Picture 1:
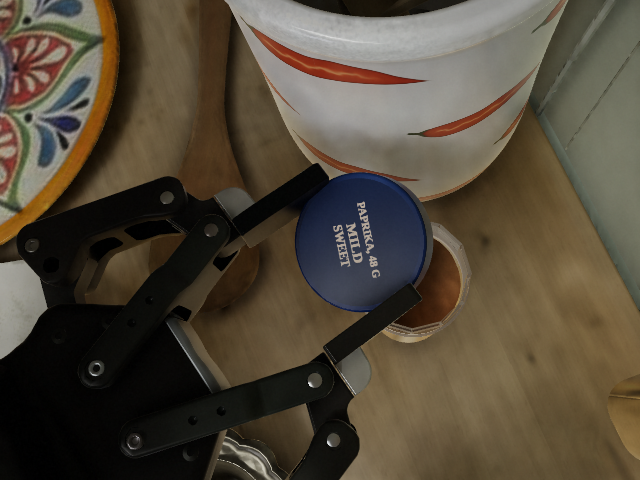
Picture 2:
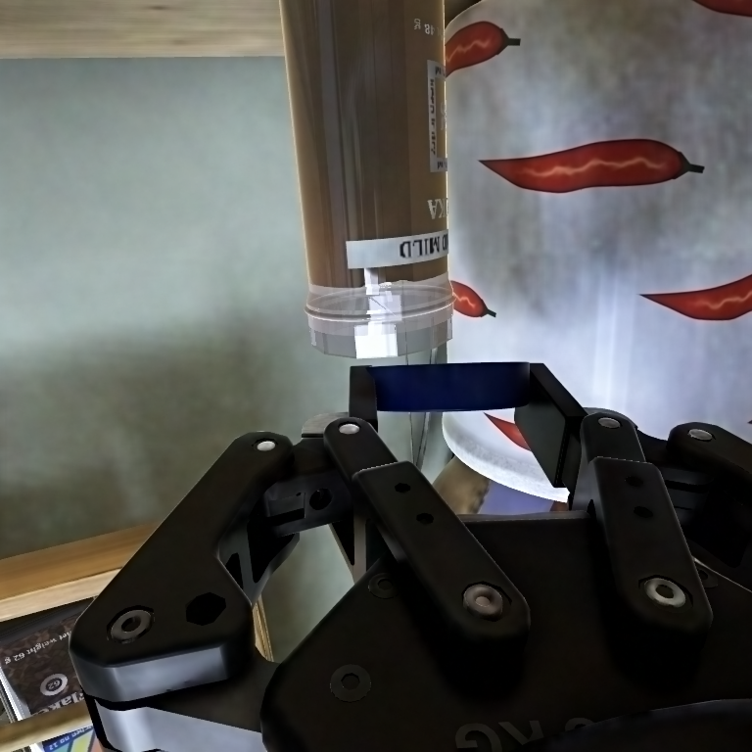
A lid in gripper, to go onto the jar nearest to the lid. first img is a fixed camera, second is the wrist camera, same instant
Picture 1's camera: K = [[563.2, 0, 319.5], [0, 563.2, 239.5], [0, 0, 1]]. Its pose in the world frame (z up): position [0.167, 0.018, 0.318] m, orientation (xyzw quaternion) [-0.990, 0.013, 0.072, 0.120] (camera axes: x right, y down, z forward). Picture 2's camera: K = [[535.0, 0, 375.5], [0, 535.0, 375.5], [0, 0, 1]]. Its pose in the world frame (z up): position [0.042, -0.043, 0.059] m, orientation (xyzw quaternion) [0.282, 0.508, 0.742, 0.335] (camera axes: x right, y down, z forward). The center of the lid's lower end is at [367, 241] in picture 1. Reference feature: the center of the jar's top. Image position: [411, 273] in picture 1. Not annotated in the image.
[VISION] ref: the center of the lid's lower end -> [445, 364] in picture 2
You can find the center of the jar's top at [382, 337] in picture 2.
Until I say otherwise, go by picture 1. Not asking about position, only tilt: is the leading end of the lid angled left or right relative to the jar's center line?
Right
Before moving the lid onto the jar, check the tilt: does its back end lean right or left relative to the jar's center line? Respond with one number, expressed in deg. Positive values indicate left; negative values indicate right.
13.1
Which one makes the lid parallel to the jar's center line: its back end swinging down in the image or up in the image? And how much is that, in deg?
13.8° up
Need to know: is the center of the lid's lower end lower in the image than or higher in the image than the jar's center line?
Higher
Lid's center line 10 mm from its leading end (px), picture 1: [359, 242]
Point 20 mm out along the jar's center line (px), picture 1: [412, 262]
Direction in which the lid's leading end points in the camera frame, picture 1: [0.36, -0.02, 0.93]
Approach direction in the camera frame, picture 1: [0.15, 0.23, 0.96]
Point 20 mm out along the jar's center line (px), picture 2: [386, 396]
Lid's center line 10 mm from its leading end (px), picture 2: [446, 397]
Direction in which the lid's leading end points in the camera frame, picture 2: [-0.03, -1.00, 0.00]
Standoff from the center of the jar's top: 0.0087 m
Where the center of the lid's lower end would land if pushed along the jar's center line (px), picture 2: [444, 337]
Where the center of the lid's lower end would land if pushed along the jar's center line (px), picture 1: [368, 246]
